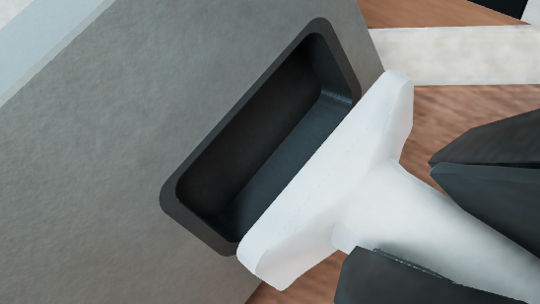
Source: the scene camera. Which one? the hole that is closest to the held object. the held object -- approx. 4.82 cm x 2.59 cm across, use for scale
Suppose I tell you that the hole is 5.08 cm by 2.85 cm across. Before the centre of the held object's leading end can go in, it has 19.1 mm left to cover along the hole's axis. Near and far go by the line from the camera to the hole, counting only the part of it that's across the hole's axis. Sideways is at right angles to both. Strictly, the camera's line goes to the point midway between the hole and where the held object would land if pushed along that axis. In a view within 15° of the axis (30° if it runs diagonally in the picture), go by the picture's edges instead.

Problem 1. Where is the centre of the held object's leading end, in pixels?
(325, 175)

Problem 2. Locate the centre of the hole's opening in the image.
(275, 140)

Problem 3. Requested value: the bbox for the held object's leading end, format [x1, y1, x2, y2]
[227, 59, 394, 278]

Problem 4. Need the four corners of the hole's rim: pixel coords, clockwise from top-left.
(316, 23), (356, 101), (236, 249), (166, 191)

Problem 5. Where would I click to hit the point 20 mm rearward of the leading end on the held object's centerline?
(407, 233)

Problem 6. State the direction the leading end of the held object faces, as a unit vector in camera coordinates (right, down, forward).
[-0.73, -0.50, 0.47]

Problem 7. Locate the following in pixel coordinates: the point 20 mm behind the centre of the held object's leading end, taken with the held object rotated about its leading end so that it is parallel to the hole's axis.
(404, 219)

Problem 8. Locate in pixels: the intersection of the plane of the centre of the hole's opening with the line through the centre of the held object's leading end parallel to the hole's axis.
(269, 144)

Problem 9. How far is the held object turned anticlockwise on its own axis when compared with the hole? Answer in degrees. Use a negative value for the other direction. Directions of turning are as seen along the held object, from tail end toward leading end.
0

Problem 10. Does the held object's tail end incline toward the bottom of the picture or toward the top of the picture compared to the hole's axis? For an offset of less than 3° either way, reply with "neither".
down

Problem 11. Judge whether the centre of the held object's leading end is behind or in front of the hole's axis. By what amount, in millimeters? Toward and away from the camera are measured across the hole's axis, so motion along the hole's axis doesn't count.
1.0 mm in front

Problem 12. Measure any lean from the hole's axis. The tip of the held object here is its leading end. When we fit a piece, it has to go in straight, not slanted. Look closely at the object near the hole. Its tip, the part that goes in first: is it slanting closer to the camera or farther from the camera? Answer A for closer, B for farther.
A

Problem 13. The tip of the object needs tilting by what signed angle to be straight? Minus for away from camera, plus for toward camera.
-16°

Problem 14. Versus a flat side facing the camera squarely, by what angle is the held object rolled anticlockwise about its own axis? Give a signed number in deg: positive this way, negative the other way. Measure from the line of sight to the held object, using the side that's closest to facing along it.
-13
